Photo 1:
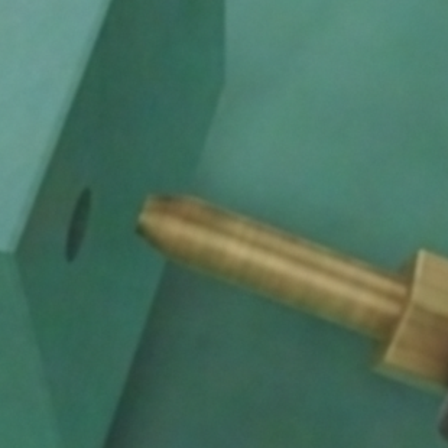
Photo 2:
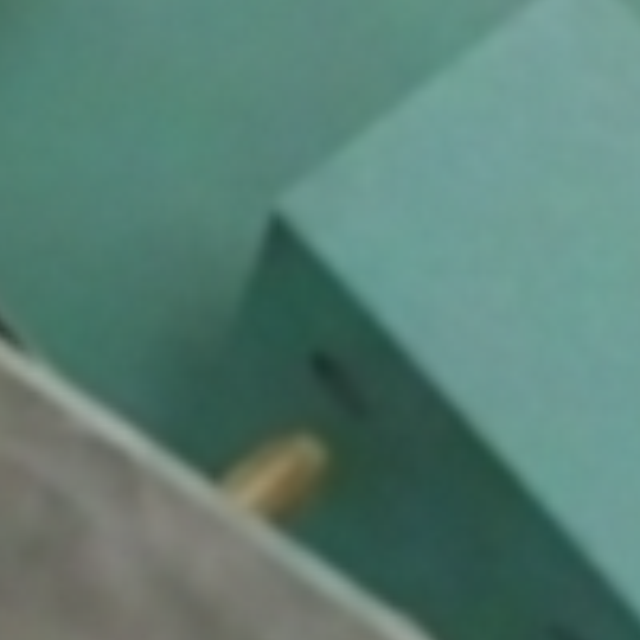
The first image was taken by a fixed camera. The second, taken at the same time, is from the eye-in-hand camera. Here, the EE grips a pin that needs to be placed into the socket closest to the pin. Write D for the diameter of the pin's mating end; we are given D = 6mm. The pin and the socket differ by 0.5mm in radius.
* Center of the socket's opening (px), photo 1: [78, 225]
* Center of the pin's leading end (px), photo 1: [141, 213]
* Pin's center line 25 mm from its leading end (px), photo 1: [398, 311]
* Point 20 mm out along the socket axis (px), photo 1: [297, 280]
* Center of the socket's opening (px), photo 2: [339, 385]
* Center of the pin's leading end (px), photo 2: [318, 447]
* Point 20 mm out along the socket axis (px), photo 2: [158, 533]
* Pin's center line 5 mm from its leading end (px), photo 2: [272, 487]
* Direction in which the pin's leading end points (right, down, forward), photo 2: [0.76, -0.65, -0.07]
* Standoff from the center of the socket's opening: 5 mm
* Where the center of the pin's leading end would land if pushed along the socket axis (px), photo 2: [360, 412]
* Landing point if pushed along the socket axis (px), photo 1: [88, 200]
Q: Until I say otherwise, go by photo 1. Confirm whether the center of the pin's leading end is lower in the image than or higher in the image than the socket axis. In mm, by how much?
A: Higher, 2 mm
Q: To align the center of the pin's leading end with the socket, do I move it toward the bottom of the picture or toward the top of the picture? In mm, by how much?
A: Down, 2 mm
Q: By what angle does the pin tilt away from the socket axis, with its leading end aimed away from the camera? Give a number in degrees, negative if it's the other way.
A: -12
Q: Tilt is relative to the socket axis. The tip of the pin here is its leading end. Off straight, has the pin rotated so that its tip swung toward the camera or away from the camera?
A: Toward the camera
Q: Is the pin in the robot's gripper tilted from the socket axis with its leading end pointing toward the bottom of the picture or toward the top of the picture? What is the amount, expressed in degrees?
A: Up, 7°
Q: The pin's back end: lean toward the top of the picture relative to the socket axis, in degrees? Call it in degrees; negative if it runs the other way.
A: -7
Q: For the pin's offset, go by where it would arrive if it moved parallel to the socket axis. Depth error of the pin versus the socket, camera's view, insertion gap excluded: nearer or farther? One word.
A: farther
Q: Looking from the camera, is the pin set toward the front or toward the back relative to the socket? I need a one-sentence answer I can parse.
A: It is set toward the back.
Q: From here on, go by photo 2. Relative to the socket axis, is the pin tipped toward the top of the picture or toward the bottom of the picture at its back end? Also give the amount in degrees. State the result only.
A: Down, 1°
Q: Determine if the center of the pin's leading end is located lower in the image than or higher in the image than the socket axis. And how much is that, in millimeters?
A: Lower, 3 mm
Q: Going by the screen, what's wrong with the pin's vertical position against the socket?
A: It's low
